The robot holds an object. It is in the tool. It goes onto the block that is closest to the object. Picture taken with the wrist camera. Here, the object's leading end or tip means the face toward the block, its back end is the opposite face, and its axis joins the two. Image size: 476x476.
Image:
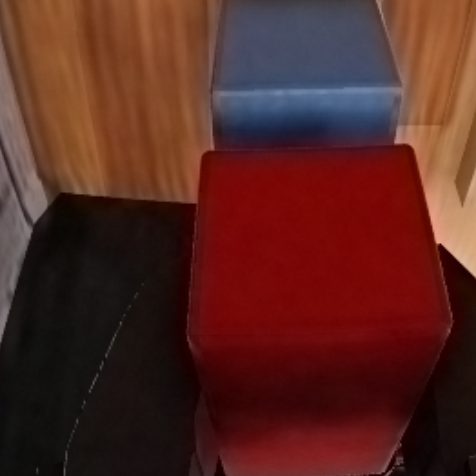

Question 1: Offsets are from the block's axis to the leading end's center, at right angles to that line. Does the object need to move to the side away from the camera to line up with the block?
No
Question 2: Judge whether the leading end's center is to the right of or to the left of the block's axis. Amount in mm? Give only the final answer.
right, 0.1 mm
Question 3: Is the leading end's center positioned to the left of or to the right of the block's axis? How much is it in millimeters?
right, 0.1 mm
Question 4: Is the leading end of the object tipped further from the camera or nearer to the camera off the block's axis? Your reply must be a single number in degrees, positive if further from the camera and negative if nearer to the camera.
-1
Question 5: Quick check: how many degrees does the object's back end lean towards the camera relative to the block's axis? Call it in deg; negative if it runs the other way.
-1
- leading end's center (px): [303, 265]
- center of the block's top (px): [300, 216]
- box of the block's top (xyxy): [203, 84, 407, 303]
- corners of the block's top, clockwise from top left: [203, 86], [407, 84], [367, 301], [224, 303]
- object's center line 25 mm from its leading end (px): [310, 398]
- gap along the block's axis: 8.2 mm
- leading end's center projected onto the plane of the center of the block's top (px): [301, 229]
